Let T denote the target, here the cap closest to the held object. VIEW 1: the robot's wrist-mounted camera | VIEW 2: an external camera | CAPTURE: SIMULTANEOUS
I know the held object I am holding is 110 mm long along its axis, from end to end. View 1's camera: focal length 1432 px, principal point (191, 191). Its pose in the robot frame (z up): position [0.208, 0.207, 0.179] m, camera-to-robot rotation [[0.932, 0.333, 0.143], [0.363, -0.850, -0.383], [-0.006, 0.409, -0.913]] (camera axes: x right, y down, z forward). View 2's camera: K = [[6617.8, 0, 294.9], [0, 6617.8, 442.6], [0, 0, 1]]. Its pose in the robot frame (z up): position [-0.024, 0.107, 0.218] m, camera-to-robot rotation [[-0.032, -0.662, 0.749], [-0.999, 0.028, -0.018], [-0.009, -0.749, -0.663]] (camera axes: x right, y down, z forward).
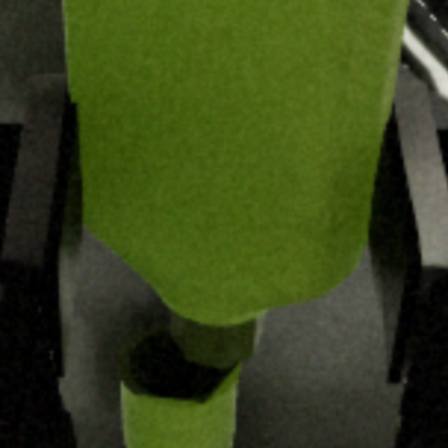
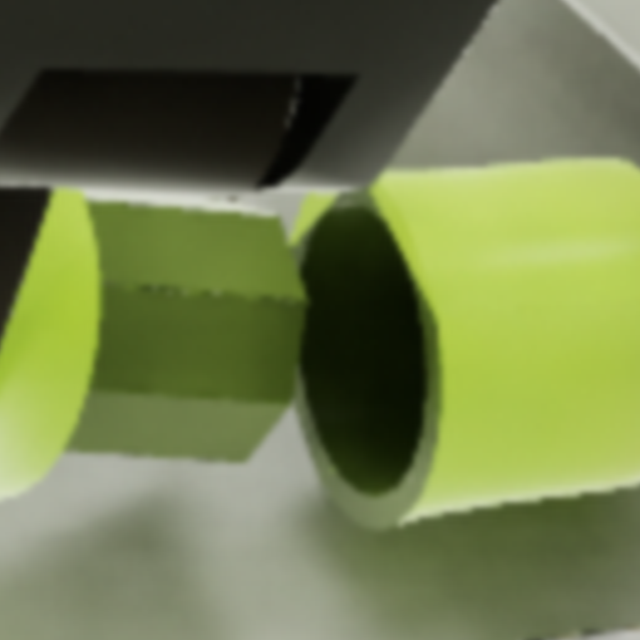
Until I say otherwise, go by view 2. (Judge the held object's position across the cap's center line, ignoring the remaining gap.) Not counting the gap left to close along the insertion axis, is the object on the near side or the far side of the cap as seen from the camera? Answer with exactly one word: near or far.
far
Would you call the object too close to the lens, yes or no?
No
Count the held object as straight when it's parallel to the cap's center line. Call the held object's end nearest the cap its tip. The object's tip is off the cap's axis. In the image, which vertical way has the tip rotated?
Down
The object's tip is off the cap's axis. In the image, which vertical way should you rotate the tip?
Up
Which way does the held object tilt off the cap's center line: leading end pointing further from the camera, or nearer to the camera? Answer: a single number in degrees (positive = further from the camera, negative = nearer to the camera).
7
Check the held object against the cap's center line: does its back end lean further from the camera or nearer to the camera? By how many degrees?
7 degrees nearer
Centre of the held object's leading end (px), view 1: (216, 331)
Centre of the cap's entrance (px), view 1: (178, 363)
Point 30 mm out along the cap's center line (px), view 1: (178, 211)
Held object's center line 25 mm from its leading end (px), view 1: (221, 226)
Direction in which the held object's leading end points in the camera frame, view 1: [-0.01, 0.68, 0.73]
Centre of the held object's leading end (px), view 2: (237, 331)
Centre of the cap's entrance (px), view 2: (360, 348)
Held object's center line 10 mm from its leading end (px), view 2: (77, 319)
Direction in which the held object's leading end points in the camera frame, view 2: [0.86, 0.06, 0.51]
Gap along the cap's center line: 4.3 mm
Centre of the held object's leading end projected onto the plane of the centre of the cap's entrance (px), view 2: (308, 324)
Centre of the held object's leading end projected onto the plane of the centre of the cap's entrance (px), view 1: (216, 351)
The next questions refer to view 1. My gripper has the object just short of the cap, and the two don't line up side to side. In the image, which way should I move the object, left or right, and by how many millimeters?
Left, 5.9 mm
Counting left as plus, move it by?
5.9 mm
